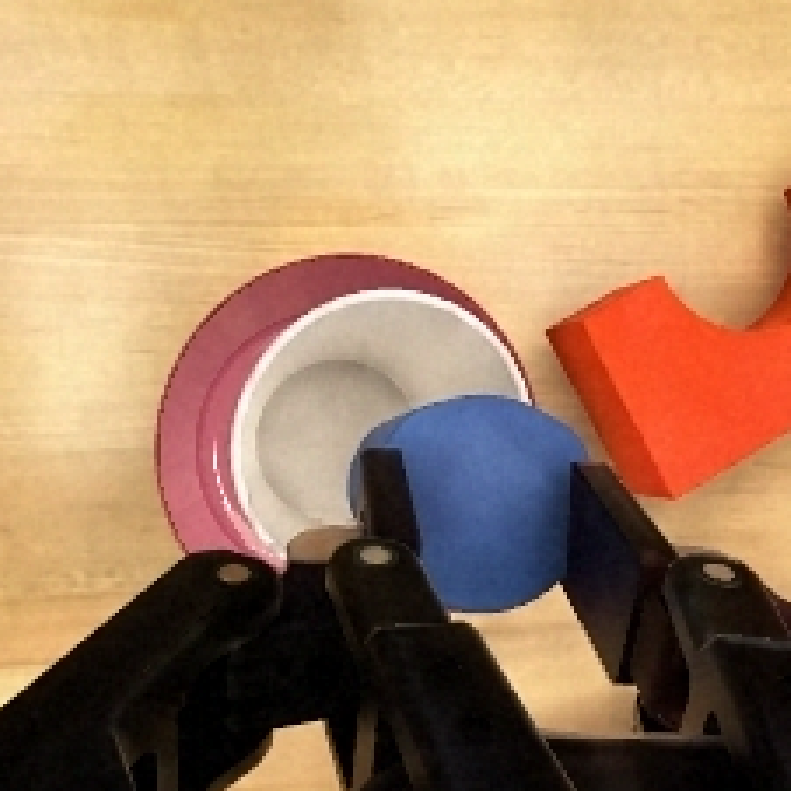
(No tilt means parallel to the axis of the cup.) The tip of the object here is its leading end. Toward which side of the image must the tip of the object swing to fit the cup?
Left
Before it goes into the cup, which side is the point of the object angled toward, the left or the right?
It's angled toward the right.
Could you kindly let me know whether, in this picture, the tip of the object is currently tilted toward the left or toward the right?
The tip is tilted toward the right.
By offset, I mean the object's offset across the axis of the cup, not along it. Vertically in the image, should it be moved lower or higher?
Higher
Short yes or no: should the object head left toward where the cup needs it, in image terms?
Yes
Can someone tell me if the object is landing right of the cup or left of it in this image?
It's landing right of it.
